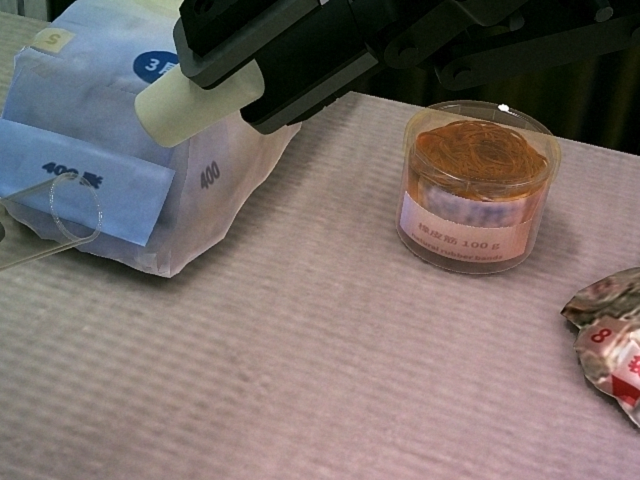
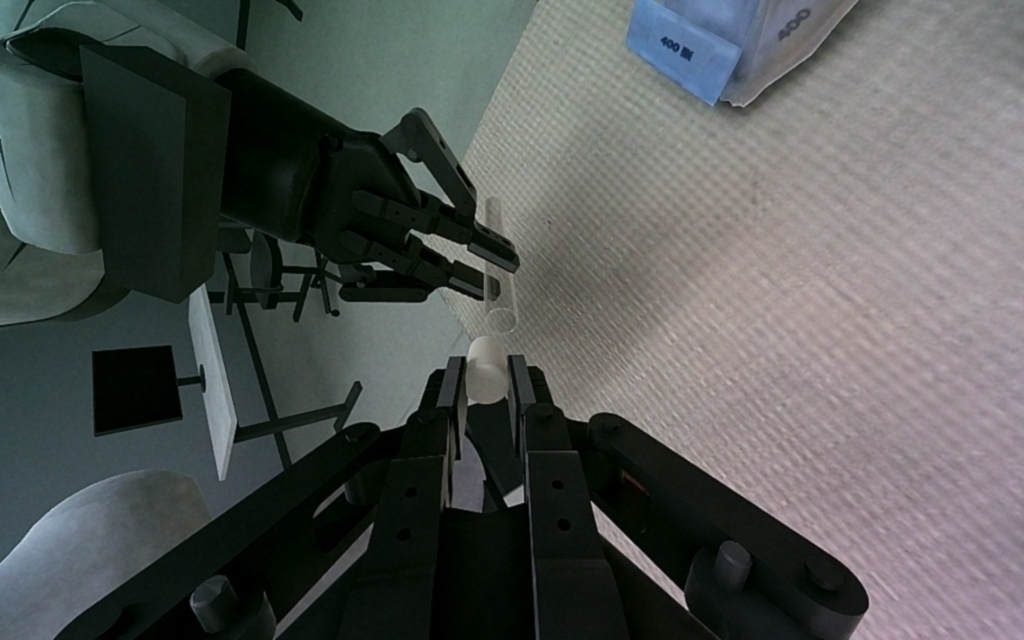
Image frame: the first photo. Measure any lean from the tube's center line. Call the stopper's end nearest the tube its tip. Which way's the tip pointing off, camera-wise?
Toward the camera.

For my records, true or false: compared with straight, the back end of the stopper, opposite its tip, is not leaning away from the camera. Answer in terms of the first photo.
False

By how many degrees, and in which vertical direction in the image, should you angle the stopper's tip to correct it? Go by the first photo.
10.7° up

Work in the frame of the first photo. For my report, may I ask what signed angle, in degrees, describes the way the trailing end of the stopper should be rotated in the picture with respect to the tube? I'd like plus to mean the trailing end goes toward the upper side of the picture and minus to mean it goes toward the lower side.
-10.7°

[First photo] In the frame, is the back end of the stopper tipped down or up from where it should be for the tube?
up

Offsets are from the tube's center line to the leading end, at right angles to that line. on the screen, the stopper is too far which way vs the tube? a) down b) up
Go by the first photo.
b

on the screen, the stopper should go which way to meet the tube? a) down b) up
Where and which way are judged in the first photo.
a
